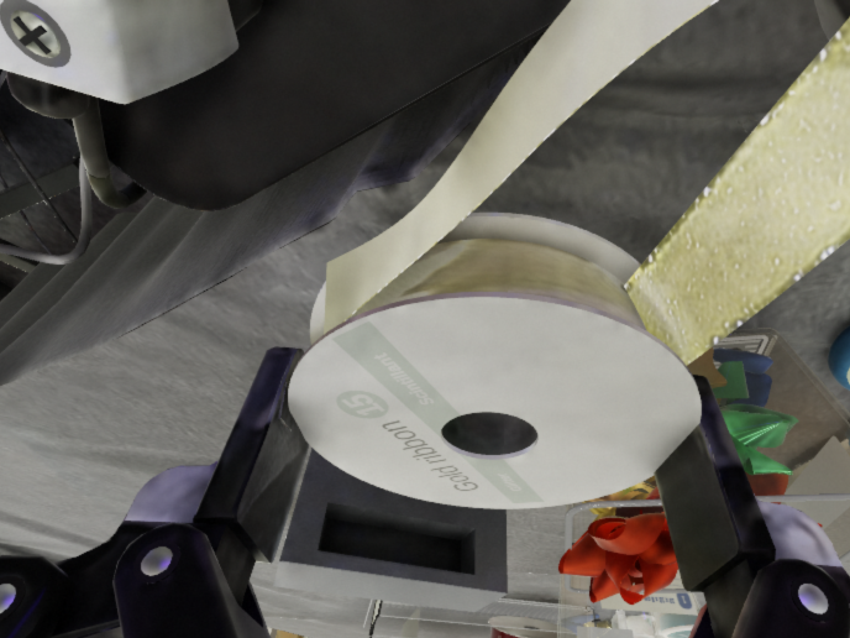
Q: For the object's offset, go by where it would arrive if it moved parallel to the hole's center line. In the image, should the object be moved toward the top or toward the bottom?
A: Top

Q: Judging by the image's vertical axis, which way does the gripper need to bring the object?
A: Up

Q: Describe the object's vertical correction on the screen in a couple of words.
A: Move it up

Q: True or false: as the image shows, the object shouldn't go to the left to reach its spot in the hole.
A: True

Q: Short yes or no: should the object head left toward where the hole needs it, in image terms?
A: No

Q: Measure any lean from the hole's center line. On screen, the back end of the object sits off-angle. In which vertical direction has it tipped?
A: Down

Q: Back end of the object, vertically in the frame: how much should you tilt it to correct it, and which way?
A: 2°, up

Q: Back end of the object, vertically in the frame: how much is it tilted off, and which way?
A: 2°, down
